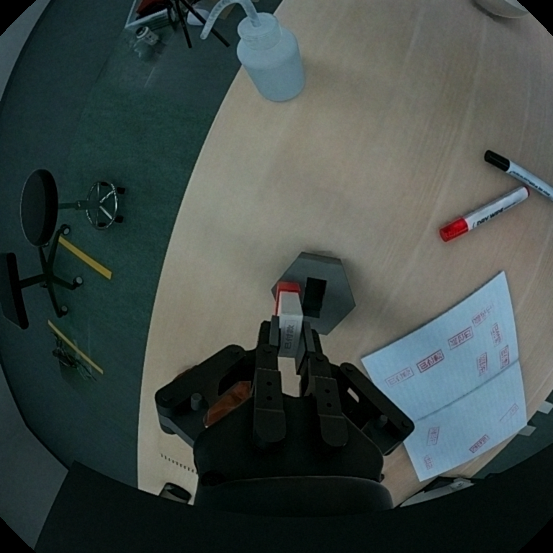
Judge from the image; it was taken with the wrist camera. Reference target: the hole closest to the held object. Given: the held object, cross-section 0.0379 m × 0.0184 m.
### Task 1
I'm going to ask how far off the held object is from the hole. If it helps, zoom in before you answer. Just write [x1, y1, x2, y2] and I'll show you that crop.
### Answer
[210, 240, 350, 380]
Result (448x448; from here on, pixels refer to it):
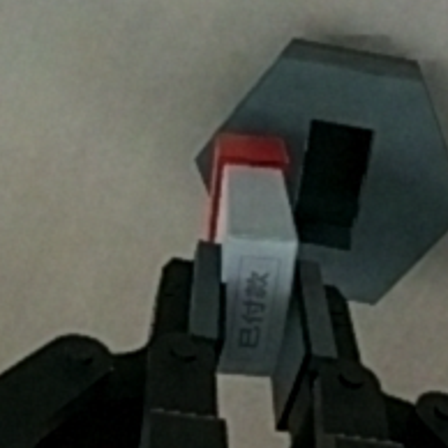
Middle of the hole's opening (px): (331, 186)
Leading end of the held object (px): (242, 198)
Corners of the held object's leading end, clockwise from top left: (217, 132), (282, 138), (265, 260), (203, 254)
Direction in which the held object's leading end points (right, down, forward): [0.00, -0.27, 0.96]
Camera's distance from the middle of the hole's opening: 24.2 cm
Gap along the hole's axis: 12.9 mm
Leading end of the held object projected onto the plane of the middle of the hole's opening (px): (248, 184)
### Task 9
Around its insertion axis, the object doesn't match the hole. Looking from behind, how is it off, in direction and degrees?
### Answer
Counter-clockwise by 2.0°
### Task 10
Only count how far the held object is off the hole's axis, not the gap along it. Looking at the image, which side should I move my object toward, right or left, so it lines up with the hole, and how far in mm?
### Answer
Right, 23.7 mm
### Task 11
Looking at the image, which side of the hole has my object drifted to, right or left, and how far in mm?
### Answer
Left, 23.7 mm
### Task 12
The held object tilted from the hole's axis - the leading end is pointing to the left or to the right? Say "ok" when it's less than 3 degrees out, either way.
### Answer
Left
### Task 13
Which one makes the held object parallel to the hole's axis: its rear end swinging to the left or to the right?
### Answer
Left
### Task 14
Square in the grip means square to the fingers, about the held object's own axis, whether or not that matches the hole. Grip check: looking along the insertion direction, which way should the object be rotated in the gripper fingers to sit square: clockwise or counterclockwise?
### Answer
Clockwise
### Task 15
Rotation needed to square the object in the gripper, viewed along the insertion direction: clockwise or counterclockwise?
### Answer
Clockwise
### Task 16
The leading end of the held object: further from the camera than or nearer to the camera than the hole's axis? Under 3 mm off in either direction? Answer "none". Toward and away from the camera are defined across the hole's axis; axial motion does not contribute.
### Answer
Further
